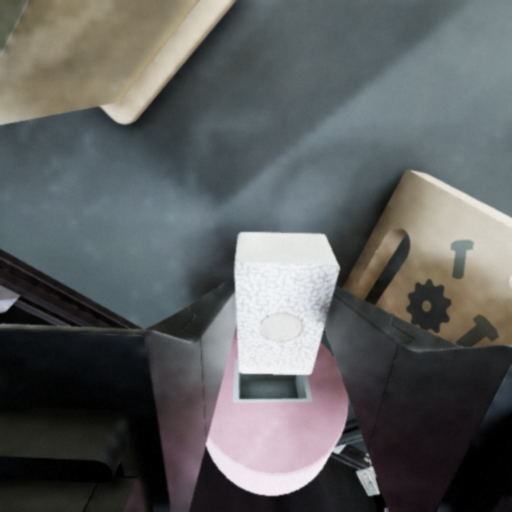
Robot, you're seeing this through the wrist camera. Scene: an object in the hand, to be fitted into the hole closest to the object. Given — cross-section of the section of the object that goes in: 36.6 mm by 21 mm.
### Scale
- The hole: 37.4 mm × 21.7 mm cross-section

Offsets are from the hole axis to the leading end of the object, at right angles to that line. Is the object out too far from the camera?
Yes

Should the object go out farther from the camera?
No

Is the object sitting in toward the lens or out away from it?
out

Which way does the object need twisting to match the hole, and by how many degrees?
Counterclockwise, 2.2°

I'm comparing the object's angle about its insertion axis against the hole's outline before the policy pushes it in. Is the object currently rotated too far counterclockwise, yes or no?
No.

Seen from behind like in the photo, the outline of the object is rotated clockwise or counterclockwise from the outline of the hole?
clockwise
